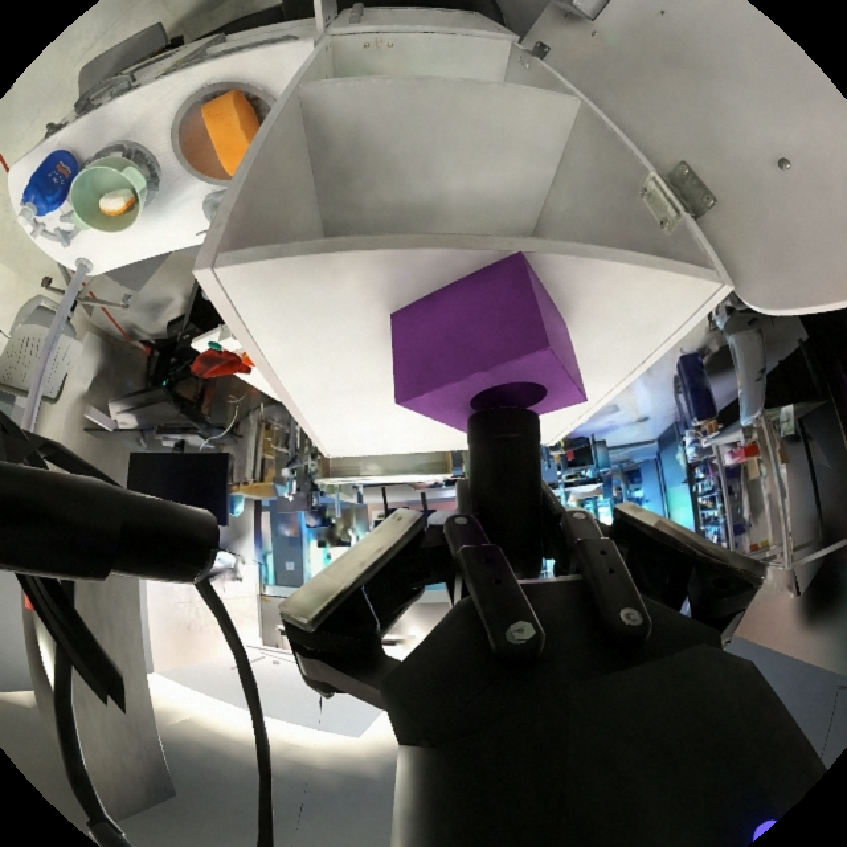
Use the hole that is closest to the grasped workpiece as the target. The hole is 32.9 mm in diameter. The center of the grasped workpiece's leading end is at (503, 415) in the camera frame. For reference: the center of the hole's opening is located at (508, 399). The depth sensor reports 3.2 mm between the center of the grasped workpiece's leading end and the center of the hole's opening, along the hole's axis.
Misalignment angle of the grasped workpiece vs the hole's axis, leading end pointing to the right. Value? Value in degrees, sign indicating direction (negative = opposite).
6
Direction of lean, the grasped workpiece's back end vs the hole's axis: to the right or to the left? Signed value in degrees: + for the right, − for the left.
-6
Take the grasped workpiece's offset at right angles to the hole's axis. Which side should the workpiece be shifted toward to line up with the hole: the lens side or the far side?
the lens side
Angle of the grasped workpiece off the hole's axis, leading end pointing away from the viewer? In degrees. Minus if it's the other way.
-4
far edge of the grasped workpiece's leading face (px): (505, 424)
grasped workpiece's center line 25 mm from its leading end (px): (505, 472)
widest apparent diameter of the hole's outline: 78 px
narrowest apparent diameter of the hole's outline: 29 px
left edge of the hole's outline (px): (470, 405)
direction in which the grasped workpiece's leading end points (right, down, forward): [0.01, -0.97, 0.25]
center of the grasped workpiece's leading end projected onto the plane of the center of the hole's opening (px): (502, 408)
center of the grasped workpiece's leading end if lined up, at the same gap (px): (510, 406)
